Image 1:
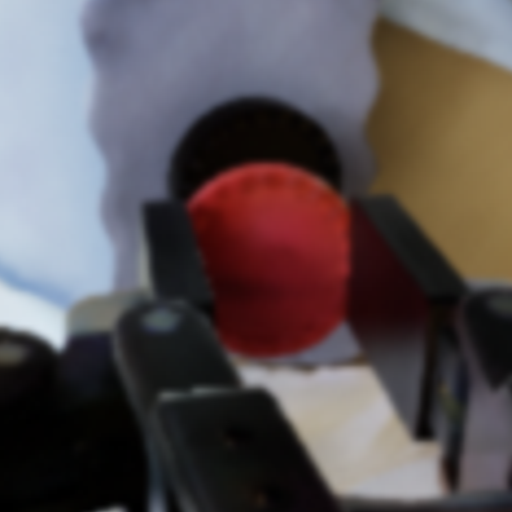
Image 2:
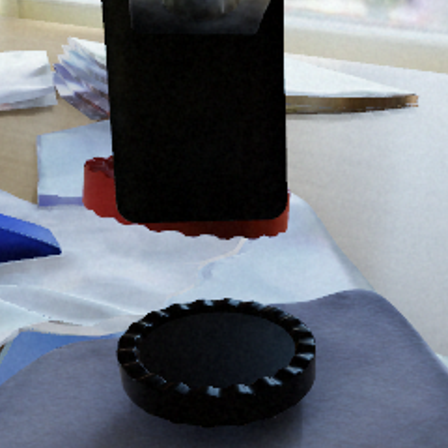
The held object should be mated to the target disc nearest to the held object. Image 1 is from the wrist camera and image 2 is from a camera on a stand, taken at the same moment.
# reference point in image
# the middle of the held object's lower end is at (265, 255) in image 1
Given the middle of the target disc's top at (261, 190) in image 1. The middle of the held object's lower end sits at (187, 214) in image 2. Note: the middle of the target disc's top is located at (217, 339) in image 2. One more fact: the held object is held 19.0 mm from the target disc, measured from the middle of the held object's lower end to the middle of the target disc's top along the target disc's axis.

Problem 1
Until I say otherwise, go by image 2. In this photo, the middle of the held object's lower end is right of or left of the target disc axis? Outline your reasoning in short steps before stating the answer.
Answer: Leading end at (187, 214), target disc at (217, 339)
Gap along the axis ≈ 19.0 mm
Pushed straight on, it lands at (191, 324)
Its miss has a component of 25.8 px left
Scale that way ≈ 6.25 px/mm
Offset = 25.8 / 6.25 = 4.1 mm
So: Left
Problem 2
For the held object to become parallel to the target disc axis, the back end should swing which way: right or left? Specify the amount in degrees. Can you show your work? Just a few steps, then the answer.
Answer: Leading end at (187, 214)
10 mm back along its center line: (195, 149)
If it were straight, that would be at (185, 150)
The difference has a component of 9.8 px right
At about 6.8 px/mm, that's 9.8 / 6.8 = 1.4 mm
Its back end leans asin(1.4 / 10) = 8° that way, so its leading end points left
So: Left, 8°
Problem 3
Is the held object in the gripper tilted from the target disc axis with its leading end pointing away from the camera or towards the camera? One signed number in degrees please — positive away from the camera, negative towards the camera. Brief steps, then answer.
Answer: Leading end at (187, 214)
10 mm back along its center line: (195, 149)
If it were straight, that would be at (185, 150)
The difference has a component of 2.7 px away from the camera
At about 1.76 px/mm, that's 2.7 / 1.76 = 1.5 mm
Its back end leans asin(1.5 / 10) = 9° that way, so its leading end points towards the camera
So: -9
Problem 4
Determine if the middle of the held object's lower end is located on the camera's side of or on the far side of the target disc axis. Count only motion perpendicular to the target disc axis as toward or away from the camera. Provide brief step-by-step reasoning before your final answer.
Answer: Image 2: leading end at (187, 214), target disc at (217, 339)
Image 1: leading end at (265, 255), target disc at (261, 190)
Let g be the gap along the axis, d the offset away from image 2's camera, and s the offset to the right in image 2
s ≈ -4.1 mm
In image 2 it looks 19.2 mm out along the axis: 0.87 g + 0.49 d + 0.01 s = 19.2
In image 1 it looks 8.4 mm out along the axis: 0.48 g - 0.62 d - 0.62 s = 8.4
Solving: g = 19.1 mm, d = 5.3 mm
So: Far side
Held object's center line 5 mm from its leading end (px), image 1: (271, 264)
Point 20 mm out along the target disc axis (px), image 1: (301, 233)
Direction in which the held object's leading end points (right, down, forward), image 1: [-0.06, -0.24, 0.97]
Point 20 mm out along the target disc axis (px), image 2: (215, 221)
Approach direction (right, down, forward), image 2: [-0.05, 0.90, 0.43]
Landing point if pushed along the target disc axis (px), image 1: (230, 212)
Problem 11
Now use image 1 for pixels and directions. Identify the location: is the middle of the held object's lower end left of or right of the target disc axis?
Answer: Left
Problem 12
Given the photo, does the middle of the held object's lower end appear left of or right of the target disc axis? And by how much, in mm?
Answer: Left, 5.7 mm
